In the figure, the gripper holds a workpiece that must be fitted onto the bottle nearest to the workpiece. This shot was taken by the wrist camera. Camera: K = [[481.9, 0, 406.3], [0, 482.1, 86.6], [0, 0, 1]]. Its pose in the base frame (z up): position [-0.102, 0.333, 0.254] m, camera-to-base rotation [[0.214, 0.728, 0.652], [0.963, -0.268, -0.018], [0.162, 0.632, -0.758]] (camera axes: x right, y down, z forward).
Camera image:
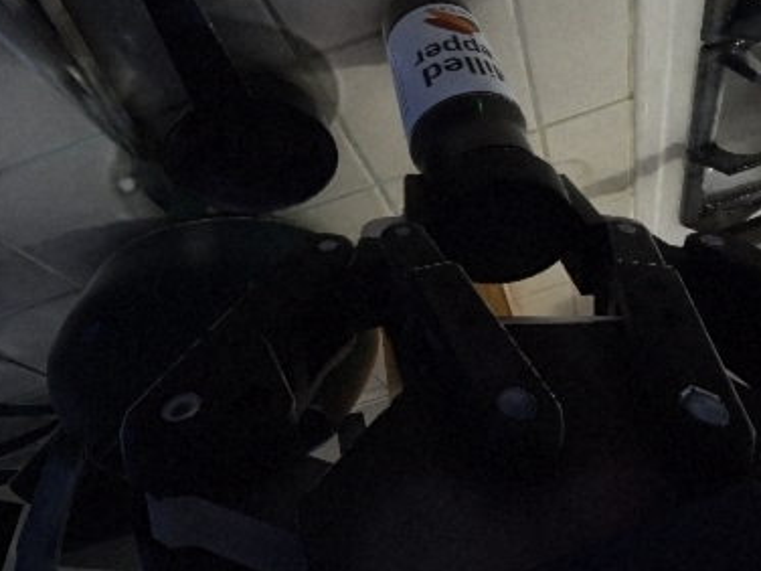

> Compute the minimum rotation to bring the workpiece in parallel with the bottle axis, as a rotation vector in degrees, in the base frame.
[-7, 10, 0]

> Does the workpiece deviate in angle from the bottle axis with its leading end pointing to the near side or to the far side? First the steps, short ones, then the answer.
Leading end at [492, 202]
10 mm back along its center line: [497, 227]
If it were straight, that would be at [502, 229]
The difference has a component of 3.3 px to the near side
At about 1.82 px/mm, that's 3.3 / 1.82 = 1.8 mm
Its tail end leans asin(1.8 / 10) = 10° that way, so its leading end points to the far side
So: far side

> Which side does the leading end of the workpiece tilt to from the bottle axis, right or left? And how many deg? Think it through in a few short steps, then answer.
Leading end at [492, 202]
10 mm back along its center line: [497, 227]
If it were straight, that would be at [502, 229]
The difference has a component of 3.4 px left
At about 3.38 px/mm, that's 3.4 / 3.38 = 1.0 mm
Its tail end leans asin(1.0 / 10) = 6° that way, so its leading end points right
So: right, 6°

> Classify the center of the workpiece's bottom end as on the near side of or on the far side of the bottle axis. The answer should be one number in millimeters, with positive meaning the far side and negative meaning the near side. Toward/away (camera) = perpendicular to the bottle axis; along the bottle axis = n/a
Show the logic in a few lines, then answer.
Leading end at [492, 202], bottle at [484, 185]
Gap along the axis ≈ 10.7 mm
Pushed straight on, it lands at [482, 176]
Its miss has a component of 9.3 px to the near side
Scale that way ≈ 1.82 px/mm
Offset = 9.3 / 1.82 = 5.1 mm
So: -5.1

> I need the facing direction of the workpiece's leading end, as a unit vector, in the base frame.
[0.17, 0.12, -0.98]

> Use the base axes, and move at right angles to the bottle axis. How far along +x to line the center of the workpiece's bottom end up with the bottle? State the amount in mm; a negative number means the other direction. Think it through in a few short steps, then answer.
Move right ≈ -0.5 mm, along [-0.10, 0.99, 0.00]
Move to the far side ≈ 5.1 mm, along [0.99, 0.10, 0.00]
x: -0.5 × -0.1 + 5.1 × 0.99 = 5.1 mm
So: +5.1

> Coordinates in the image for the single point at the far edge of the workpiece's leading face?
[507, 247]

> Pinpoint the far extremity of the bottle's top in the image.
[495, 216]

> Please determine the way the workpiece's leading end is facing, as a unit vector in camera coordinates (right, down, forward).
[-0.01, -0.52, 0.85]

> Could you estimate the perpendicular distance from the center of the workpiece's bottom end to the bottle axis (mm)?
5.2 mm
